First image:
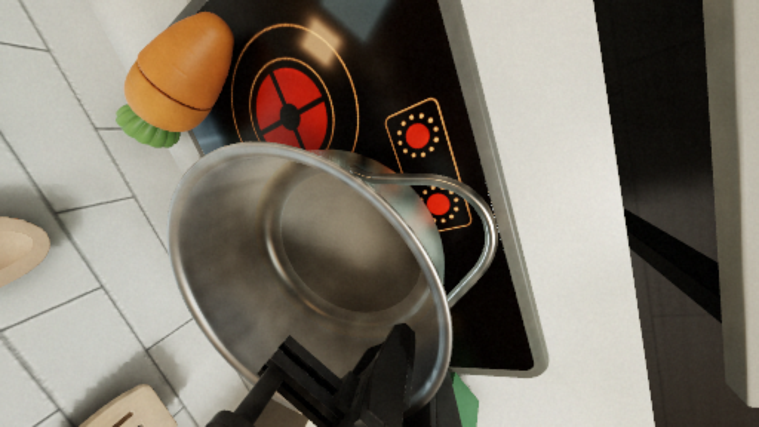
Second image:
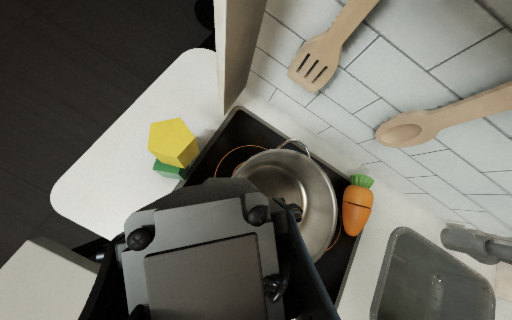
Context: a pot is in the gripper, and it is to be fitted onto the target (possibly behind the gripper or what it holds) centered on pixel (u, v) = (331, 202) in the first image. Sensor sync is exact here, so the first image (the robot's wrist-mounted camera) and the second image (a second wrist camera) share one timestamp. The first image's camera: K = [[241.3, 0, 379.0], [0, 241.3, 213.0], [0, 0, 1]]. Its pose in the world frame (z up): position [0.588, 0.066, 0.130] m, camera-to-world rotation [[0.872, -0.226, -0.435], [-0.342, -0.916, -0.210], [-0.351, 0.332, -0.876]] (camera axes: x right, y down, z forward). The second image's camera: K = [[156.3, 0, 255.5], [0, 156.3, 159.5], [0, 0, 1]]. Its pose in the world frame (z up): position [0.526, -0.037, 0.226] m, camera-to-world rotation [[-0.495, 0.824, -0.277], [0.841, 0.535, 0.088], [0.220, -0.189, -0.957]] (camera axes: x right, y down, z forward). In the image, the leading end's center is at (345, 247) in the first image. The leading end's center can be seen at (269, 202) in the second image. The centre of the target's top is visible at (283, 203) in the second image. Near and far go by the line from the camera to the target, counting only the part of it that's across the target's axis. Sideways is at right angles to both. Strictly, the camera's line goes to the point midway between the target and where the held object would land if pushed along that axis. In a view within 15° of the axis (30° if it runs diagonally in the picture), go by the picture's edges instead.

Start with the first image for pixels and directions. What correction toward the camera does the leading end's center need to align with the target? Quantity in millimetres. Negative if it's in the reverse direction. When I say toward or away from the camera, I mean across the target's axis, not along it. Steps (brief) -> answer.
The first image: leading end at (345, 247), target at (331, 202)
The second image: leading end at (269, 202), target at (283, 203)
Let g be the gap along the axis, d the offset away from the first image's camera, and s the offset downward in the first image
s ≈ 27.0 mm
In the first image it looks 5.6 mm out along the axis: 0.6 g + 0.79 d - 0.12 s = 5.6
In the second image it looks 2.3 mm across the axis (down is positive): -1.0 d - 0.02 s = 2.3
Solving: g = 18.5 mm, d = -2.8 mm
Final answer: -2.8

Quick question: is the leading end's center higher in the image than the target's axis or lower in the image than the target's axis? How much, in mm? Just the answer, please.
27.0 mm lower

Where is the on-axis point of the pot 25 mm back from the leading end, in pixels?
(322, 270)

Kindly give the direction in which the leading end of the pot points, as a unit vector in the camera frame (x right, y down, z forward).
[0.32, -0.32, 0.89]

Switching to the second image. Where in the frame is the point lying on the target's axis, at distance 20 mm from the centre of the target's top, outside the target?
(288, 204)

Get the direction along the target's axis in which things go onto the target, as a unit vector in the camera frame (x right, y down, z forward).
[-0.22, 0.19, 0.96]

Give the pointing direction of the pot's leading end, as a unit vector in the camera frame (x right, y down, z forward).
[-0.20, 0.15, 0.97]

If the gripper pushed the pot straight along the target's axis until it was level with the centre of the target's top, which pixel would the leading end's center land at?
(265, 201)

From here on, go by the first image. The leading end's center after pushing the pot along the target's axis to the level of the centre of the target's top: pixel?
(359, 234)
